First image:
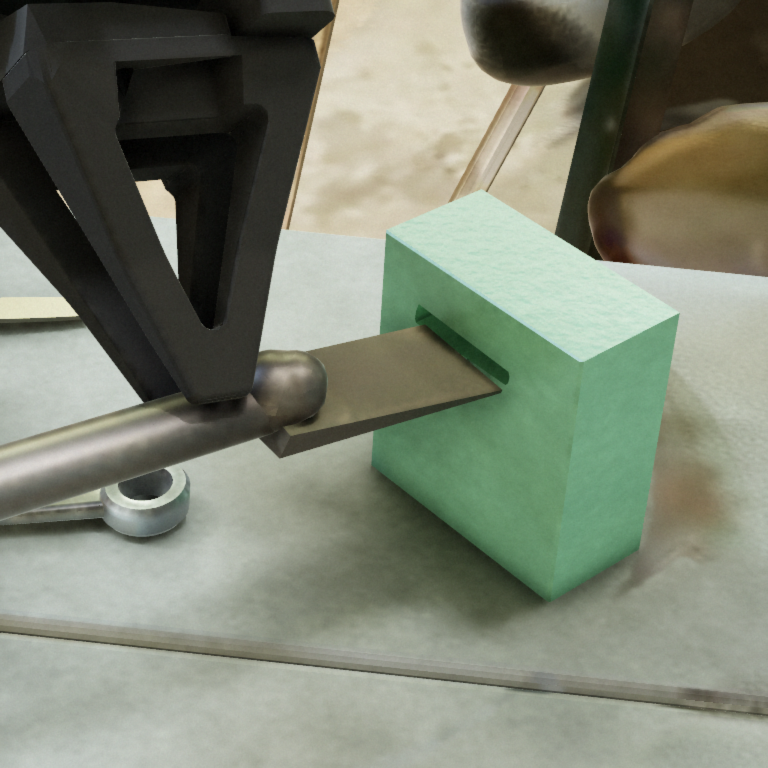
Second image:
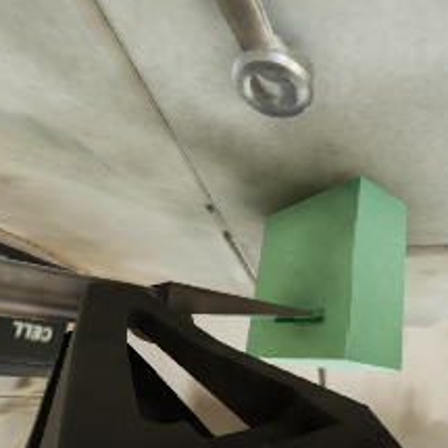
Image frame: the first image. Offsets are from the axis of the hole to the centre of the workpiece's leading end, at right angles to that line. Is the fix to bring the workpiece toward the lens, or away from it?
Away from the lens, 2 mm.

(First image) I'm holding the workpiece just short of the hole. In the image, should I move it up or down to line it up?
up

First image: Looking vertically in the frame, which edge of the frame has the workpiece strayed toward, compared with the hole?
The bottom edge

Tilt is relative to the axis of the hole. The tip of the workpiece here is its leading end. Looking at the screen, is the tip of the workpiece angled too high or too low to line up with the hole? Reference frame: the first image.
Too low
